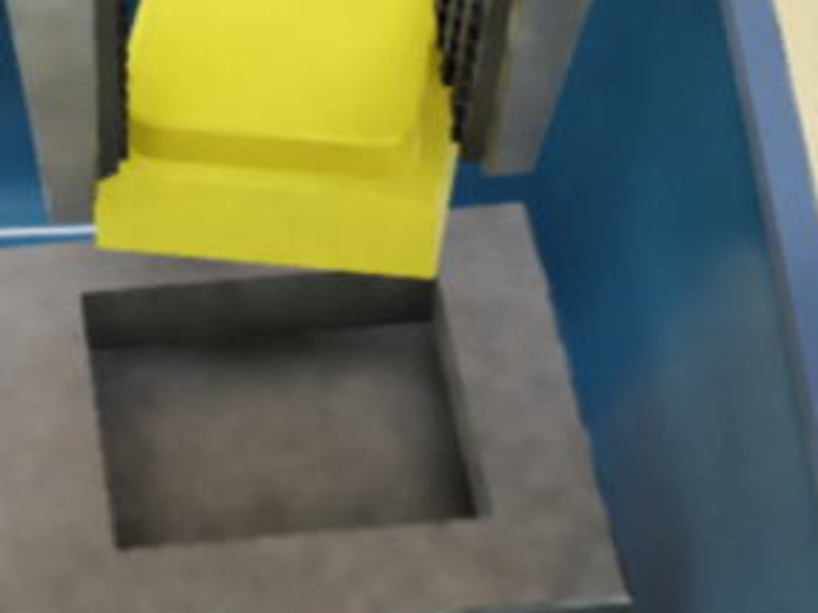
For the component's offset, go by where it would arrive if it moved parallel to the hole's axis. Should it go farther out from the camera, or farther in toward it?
Farther in toward the camera, 1 mm.
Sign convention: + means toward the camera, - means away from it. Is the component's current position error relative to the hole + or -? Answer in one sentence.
The error is -.
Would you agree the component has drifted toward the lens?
No
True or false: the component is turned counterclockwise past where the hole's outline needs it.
False
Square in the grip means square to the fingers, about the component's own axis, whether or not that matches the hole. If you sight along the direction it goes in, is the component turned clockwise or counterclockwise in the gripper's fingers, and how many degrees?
Clockwise, 17 degrees
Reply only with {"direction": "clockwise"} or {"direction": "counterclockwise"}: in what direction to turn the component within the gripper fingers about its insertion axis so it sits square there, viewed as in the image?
{"direction": "counterclockwise"}
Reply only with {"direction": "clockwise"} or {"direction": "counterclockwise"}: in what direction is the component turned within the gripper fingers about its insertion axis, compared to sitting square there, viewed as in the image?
{"direction": "clockwise"}
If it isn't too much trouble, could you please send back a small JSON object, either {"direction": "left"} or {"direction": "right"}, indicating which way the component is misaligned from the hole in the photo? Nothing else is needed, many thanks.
{"direction": "right"}
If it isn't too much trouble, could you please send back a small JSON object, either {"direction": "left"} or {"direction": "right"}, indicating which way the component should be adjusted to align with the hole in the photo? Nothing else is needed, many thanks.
{"direction": "left"}
